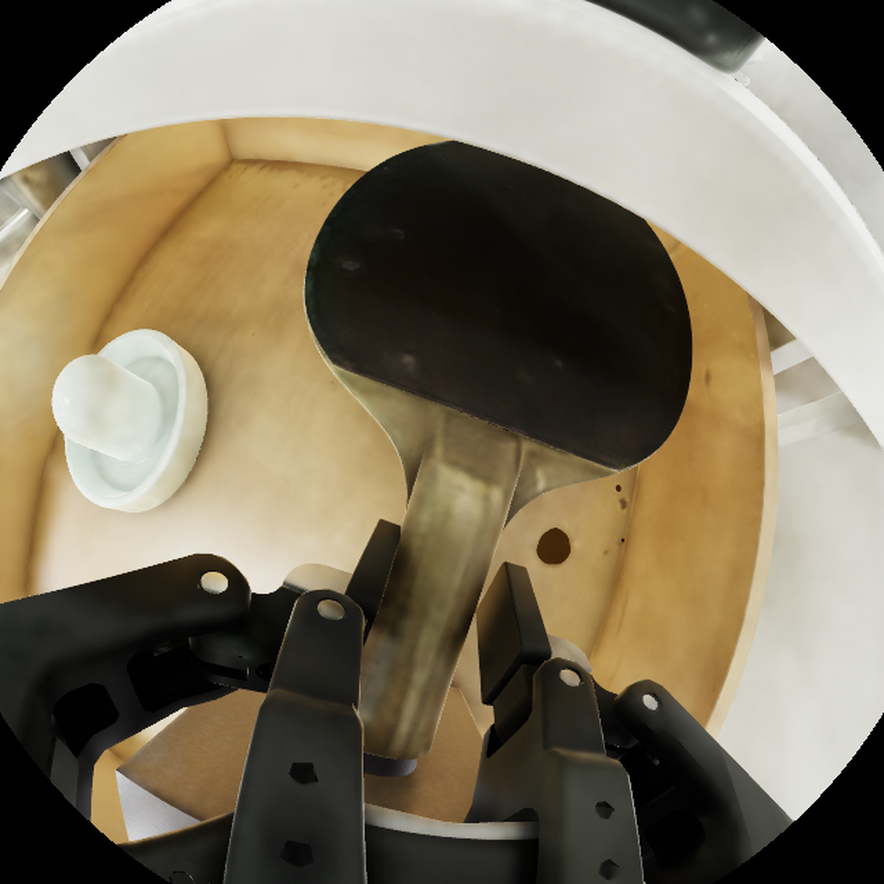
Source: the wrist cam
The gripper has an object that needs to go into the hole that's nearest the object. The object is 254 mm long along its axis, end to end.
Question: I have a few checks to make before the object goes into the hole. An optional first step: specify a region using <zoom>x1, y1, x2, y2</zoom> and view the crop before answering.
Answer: <zoom>120, 370, 620, 870</zoom>
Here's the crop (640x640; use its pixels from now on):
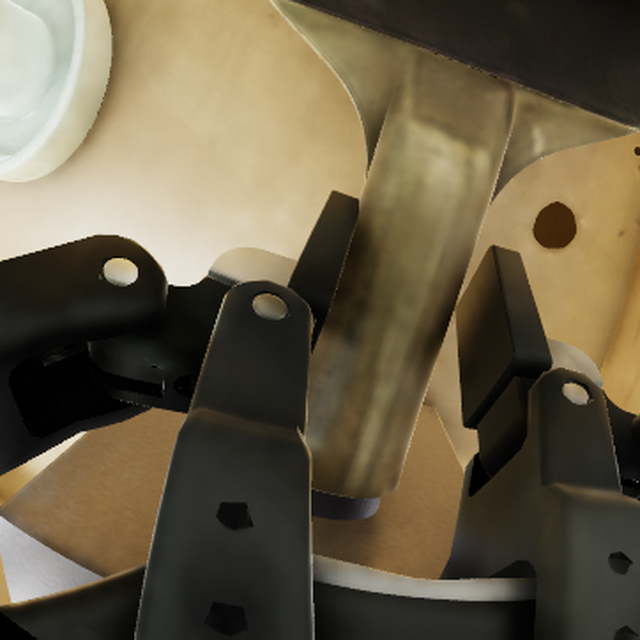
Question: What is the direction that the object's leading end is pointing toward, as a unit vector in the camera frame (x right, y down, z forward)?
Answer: [-0.32, 0.92, -0.24]
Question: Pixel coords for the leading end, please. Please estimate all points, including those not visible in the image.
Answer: (327, 465)
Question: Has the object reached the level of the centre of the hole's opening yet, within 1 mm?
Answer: no
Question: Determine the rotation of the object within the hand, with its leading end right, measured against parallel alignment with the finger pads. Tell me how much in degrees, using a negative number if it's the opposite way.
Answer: +1
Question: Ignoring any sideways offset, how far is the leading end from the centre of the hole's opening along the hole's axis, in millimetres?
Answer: 8.2 mm
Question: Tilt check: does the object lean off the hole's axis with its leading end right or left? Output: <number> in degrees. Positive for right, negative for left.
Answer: -2
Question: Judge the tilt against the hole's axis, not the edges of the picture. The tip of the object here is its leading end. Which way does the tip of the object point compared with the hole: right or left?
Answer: Left
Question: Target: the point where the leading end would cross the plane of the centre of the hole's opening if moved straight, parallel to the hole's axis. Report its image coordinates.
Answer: (319, 489)
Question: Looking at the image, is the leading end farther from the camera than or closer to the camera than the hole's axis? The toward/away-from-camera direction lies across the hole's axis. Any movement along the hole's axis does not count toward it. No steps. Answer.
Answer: closer
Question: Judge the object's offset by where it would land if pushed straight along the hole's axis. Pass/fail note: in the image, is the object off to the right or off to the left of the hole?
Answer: Off to the right
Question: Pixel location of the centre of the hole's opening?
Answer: (310, 481)
